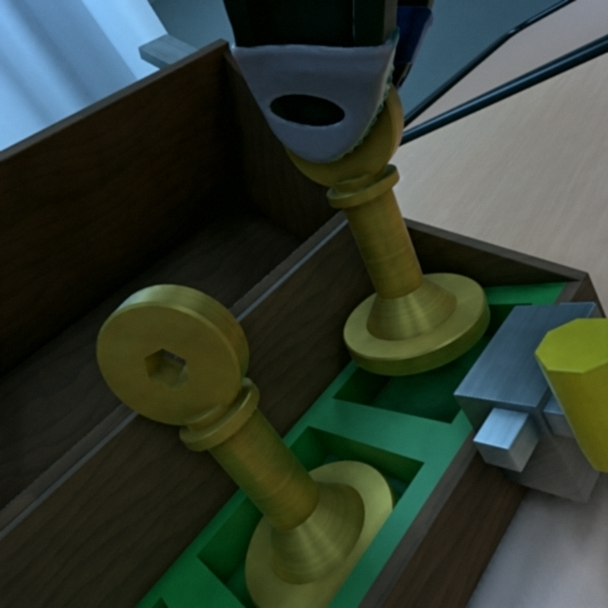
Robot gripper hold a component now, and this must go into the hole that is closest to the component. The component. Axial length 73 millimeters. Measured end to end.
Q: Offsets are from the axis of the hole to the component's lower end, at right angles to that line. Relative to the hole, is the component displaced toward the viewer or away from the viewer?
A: Away from the viewer
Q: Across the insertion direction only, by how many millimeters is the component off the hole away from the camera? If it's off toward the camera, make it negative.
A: +4.5 mm
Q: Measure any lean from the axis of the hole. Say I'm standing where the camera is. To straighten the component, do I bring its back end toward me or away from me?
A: Away
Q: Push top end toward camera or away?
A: away
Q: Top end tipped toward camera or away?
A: toward
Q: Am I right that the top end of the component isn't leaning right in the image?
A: No
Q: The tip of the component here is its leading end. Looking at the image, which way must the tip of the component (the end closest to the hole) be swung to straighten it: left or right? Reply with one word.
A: right
